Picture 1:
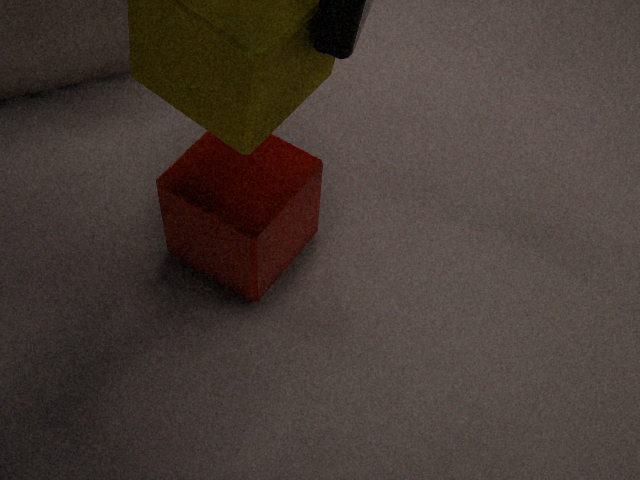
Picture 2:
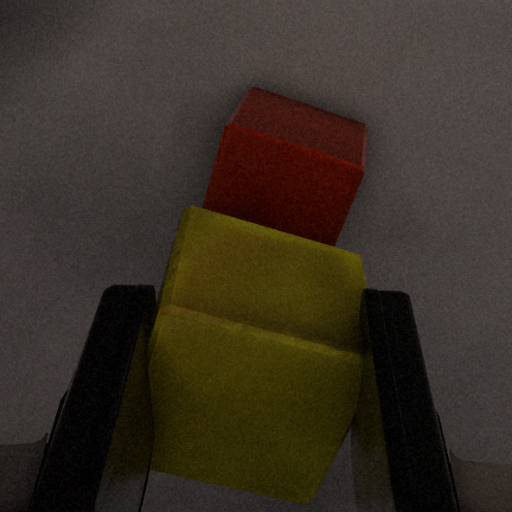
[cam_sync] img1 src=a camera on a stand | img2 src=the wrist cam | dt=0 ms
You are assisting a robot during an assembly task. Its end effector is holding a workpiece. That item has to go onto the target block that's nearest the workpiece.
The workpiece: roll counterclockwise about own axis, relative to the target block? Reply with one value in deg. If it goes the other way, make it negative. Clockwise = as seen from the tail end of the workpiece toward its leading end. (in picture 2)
-2
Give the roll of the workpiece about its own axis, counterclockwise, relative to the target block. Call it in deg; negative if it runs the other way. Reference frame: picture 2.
-2
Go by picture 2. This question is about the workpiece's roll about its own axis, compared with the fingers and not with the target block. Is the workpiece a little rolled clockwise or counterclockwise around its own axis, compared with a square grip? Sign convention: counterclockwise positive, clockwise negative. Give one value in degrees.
-16
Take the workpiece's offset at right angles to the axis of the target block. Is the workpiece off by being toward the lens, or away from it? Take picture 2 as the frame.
Away from the lens, 2 mm.
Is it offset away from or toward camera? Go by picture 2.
Away
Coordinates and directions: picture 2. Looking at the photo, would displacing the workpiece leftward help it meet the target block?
Yes
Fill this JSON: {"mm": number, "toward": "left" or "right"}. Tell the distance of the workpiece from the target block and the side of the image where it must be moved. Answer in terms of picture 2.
{"mm": 1, "toward": "left"}
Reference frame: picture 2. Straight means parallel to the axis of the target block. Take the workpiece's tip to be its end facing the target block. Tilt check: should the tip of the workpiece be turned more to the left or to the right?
right
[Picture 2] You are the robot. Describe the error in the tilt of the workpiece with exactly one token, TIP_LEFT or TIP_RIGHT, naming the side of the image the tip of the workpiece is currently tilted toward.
TIP_LEFT
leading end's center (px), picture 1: (233, 74)
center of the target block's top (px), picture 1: (240, 170)
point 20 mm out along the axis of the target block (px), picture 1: (237, 109)
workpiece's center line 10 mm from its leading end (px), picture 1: (237, 40)
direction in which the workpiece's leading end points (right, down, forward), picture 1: [-0.16, 0.50, 0.85]
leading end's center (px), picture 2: (249, 300)
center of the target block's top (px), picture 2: (274, 209)
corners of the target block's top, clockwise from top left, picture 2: (224, 121), (367, 169), (319, 288), (190, 245)
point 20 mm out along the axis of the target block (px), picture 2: (259, 255)
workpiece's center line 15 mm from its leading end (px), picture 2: (246, 357)
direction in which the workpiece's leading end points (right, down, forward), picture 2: [0.01, -0.55, 0.83]
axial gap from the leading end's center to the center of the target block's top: 32 mm
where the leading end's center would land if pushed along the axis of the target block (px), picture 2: (275, 219)
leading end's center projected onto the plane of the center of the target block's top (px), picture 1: (237, 176)
